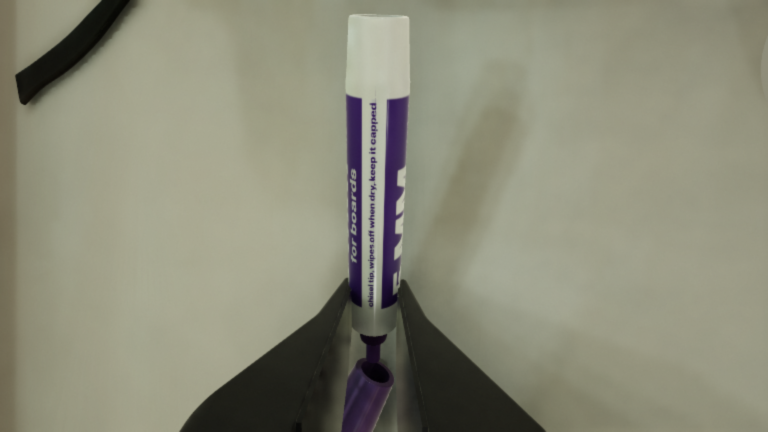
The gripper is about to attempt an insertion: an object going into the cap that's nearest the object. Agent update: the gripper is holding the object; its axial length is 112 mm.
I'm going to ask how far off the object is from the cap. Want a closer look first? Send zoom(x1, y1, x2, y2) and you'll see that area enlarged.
zoom(330, 290, 450, 410)
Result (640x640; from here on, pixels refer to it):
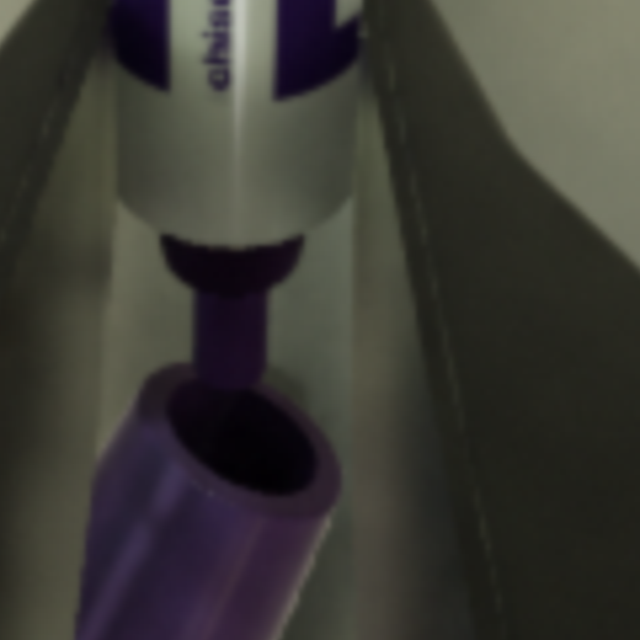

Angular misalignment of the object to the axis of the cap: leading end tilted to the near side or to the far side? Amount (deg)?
18 deg to the far side

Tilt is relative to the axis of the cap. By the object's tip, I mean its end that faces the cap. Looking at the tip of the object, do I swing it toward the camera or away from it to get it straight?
Toward

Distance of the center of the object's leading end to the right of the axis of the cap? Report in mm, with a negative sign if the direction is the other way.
-2

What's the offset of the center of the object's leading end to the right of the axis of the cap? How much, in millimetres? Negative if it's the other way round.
-2

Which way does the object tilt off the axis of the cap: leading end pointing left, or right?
right

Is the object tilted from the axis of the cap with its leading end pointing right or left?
right
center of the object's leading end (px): [229, 384]
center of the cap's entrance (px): [242, 435]
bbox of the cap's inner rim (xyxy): [166, 378, 317, 495]
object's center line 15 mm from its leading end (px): [232, 210]
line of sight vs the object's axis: 44 deg
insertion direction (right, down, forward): [-0.41, 0.88, 0.24]
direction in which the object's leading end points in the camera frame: [-0.02, 0.89, 0.45]
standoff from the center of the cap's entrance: 4 mm
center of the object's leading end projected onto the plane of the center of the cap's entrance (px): [208, 426]
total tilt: 26 deg
